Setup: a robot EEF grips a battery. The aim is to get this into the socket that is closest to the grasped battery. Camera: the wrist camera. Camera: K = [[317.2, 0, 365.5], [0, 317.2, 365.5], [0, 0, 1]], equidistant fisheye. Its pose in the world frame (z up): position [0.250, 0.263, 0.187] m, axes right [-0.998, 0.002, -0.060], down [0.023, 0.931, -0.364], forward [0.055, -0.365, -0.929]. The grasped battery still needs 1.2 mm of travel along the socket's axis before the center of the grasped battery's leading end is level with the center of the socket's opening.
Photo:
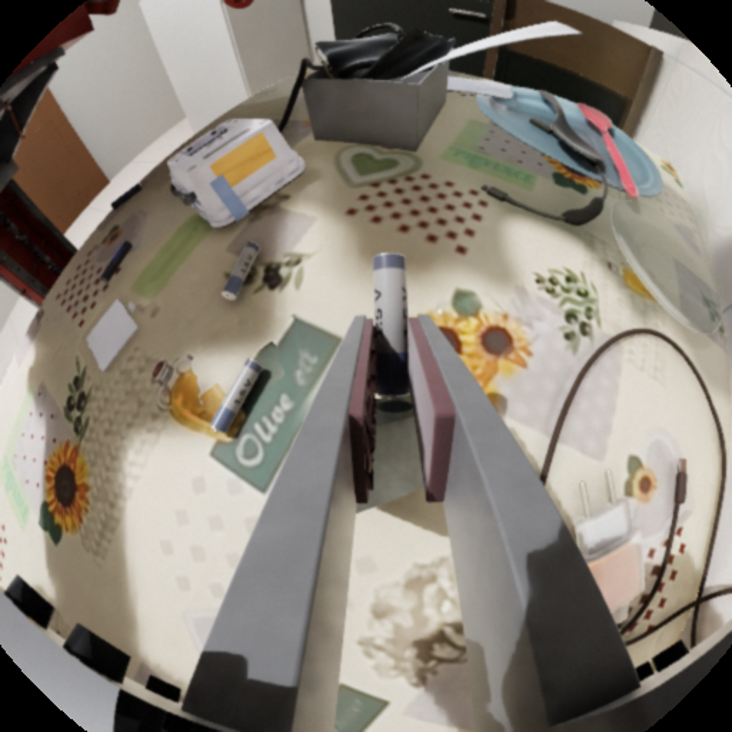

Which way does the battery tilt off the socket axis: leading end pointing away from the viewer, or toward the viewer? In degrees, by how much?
Toward, 8°
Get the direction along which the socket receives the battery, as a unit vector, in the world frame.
[0.00, 0.84, -0.54]
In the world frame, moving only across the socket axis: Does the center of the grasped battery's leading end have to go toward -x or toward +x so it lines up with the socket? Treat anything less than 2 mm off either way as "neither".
neither
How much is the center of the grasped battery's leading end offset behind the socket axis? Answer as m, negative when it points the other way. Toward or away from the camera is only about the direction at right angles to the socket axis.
+0.003
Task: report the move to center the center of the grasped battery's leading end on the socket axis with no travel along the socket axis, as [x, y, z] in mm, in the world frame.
[-0.1, 1.8, 2.9]
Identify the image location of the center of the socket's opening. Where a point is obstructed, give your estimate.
(394, 406)
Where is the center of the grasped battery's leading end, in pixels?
(393, 398)
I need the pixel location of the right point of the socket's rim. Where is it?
(413, 405)
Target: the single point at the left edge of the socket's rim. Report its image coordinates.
(375, 406)
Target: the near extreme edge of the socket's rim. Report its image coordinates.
(394, 412)
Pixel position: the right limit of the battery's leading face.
(410, 398)
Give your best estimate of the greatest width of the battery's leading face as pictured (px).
33 px
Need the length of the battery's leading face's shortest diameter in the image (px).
5 px
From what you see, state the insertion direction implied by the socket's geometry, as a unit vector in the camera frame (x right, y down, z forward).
[0.03, 0.98, 0.19]
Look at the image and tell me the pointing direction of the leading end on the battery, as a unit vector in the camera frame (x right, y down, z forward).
[0.03, 1.00, 0.05]
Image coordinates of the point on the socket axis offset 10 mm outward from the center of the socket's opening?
(394, 373)
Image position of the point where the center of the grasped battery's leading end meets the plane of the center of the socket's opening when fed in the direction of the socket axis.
(393, 402)
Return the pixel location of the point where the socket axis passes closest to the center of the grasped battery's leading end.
(394, 402)
